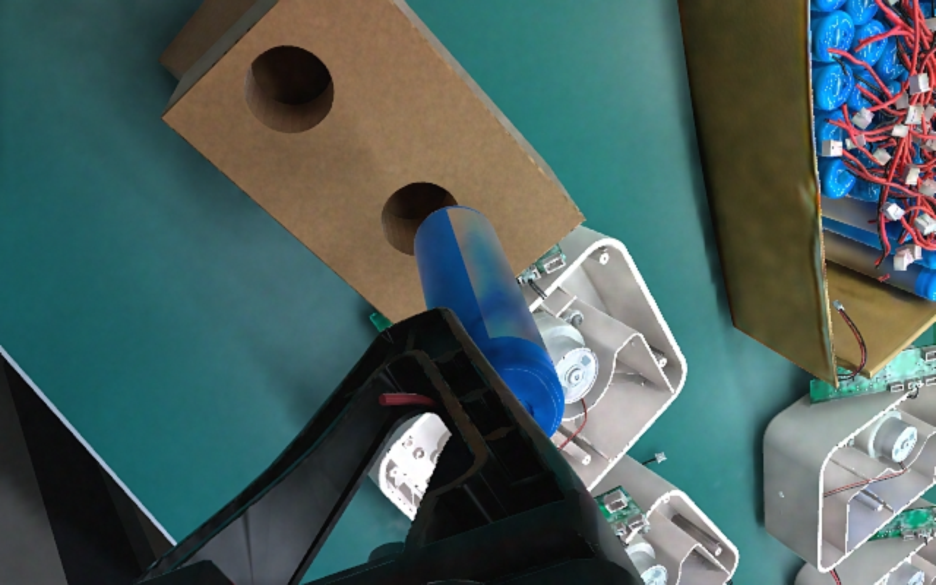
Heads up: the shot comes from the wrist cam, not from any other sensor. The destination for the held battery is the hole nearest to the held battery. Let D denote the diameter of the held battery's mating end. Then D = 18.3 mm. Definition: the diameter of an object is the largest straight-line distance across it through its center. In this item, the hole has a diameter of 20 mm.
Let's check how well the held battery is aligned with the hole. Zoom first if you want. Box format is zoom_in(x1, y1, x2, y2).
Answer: zoom_in(300, 80, 650, 430)
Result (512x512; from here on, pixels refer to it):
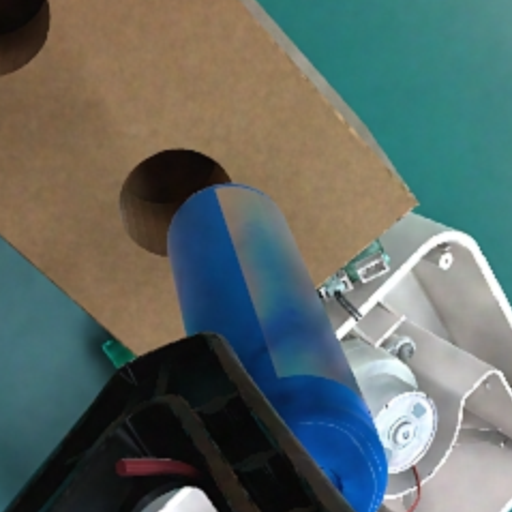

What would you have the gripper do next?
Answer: Shift the held battery 6.0 mm left and 3.8 mm away from the camera. Then push it straight in.
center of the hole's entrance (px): [177, 204]
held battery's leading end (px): [226, 237]
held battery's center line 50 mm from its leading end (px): [283, 413]
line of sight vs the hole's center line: 24 deg
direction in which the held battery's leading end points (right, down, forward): [-0.15, -0.46, 0.88]
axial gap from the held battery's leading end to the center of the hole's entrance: 25.4 mm
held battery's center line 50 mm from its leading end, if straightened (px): [285, 416]
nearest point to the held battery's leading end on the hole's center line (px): [194, 269]
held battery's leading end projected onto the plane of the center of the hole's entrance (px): [205, 174]
